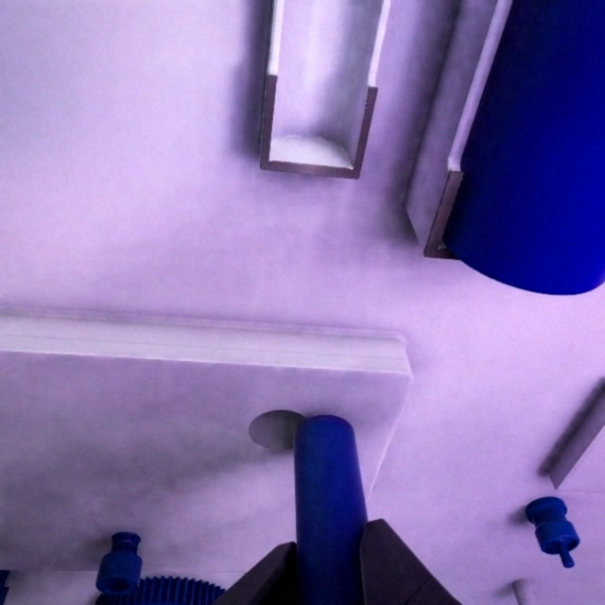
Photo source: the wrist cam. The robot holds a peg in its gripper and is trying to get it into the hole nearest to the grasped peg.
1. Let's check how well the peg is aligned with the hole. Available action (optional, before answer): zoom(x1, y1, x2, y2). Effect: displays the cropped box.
zoom(130, 255, 480, 605)
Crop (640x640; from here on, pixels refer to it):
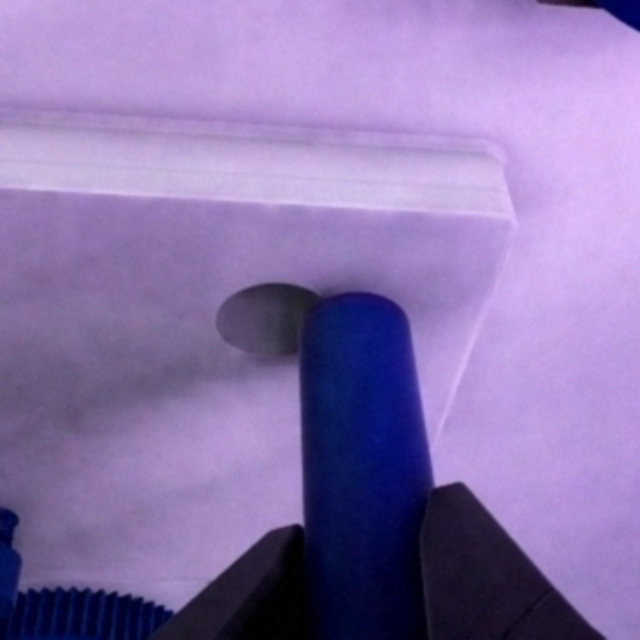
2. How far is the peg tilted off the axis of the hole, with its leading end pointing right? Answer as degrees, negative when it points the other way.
1
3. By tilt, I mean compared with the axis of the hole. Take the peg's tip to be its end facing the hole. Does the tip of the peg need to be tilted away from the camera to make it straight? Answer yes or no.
no
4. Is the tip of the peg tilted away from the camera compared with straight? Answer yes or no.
yes
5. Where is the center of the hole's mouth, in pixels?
(274, 322)
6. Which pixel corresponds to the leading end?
(354, 329)
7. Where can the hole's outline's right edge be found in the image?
(332, 318)
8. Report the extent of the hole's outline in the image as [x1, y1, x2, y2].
[216, 284, 331, 357]
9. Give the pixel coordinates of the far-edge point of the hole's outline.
(277, 357)
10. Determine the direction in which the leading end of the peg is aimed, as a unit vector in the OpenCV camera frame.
[-0.03, -0.54, 0.84]
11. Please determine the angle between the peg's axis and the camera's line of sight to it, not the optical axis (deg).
47°
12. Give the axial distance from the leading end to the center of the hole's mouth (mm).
3.1 mm
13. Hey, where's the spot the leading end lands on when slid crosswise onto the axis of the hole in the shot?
(274, 339)
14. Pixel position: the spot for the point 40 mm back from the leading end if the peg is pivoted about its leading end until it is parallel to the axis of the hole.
(382, 624)
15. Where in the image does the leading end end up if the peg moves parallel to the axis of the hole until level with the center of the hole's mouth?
(352, 312)
